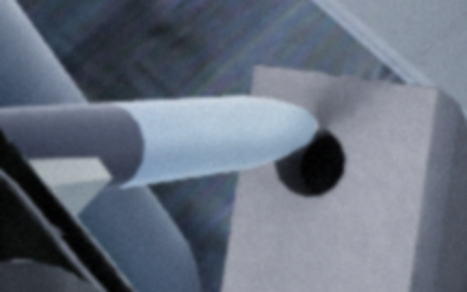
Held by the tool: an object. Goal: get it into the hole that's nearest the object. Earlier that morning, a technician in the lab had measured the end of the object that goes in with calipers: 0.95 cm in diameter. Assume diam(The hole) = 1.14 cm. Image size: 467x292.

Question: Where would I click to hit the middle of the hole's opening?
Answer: [309, 161]

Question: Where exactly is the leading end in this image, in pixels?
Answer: [310, 125]

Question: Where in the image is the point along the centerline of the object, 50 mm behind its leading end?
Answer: [182, 137]

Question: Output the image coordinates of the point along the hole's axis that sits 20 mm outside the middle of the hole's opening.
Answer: [284, 154]

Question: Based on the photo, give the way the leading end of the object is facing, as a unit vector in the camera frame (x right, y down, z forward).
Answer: [0.43, 0.02, 0.90]

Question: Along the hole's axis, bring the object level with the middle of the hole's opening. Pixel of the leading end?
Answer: [311, 126]

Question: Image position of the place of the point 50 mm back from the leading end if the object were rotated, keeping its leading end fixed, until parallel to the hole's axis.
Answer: [239, 97]

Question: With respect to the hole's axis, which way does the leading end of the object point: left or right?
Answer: Right

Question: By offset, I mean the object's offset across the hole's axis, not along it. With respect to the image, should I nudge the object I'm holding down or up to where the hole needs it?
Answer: down

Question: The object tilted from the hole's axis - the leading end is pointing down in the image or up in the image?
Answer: Up

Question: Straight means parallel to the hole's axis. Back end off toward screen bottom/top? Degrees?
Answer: Toward screen bottom, 6°
